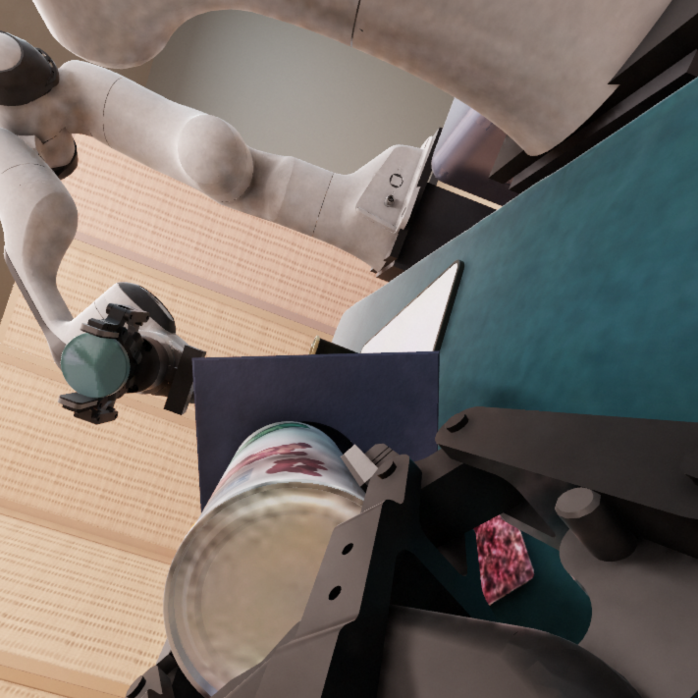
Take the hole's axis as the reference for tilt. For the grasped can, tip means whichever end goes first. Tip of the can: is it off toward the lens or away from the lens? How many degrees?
Away from the lens, 2°

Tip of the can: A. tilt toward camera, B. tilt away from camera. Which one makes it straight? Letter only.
A

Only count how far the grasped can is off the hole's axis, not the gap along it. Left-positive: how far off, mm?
8.3 mm

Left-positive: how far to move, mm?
-8.3 mm

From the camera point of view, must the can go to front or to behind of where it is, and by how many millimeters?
To behind, 3.6 mm

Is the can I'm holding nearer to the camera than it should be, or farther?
It's nearer than it should be.
